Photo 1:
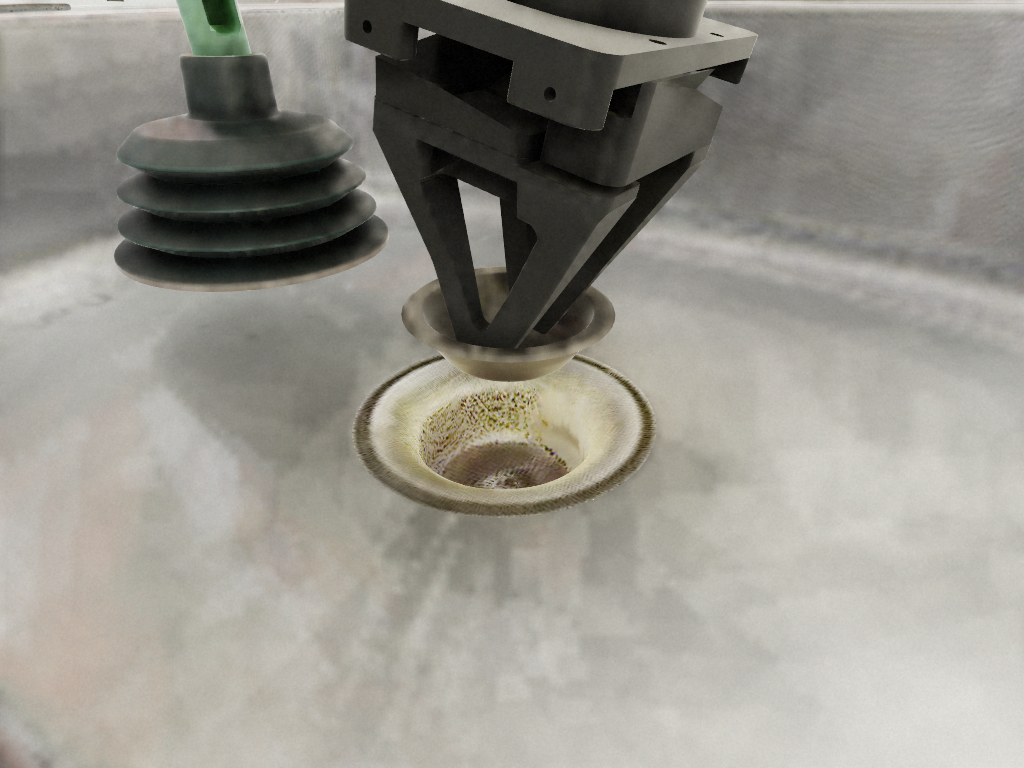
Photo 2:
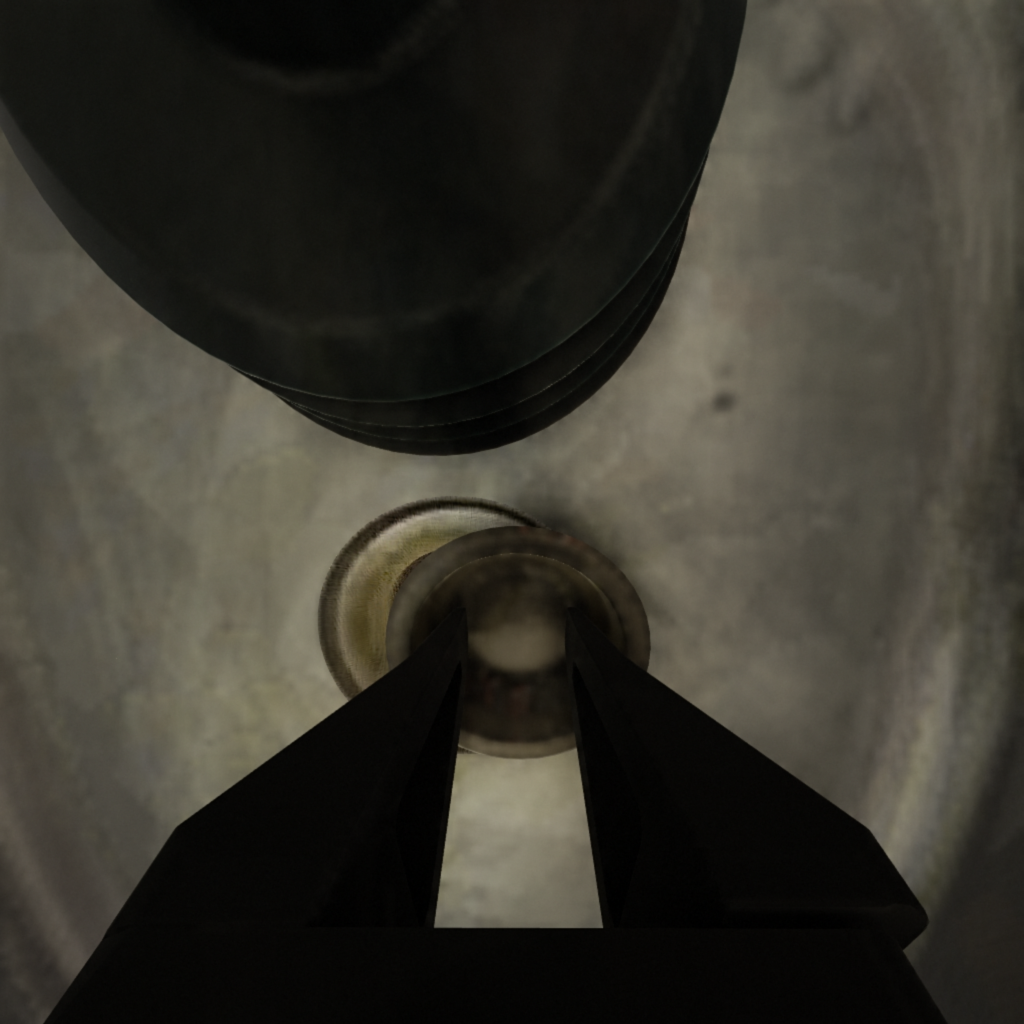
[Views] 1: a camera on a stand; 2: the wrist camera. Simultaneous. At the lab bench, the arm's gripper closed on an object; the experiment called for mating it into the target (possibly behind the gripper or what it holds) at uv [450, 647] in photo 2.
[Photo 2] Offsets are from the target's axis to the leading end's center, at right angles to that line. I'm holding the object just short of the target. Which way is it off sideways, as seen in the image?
Right.
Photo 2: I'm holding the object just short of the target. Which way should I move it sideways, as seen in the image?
Left.
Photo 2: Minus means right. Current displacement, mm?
-19.2 mm
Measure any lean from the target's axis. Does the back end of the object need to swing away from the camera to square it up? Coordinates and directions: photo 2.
No
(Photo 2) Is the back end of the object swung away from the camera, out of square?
Yes
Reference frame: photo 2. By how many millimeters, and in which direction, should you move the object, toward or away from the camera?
15.5 mm away from the camera
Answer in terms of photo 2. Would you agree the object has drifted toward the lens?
Yes
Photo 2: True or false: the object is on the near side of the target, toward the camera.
True
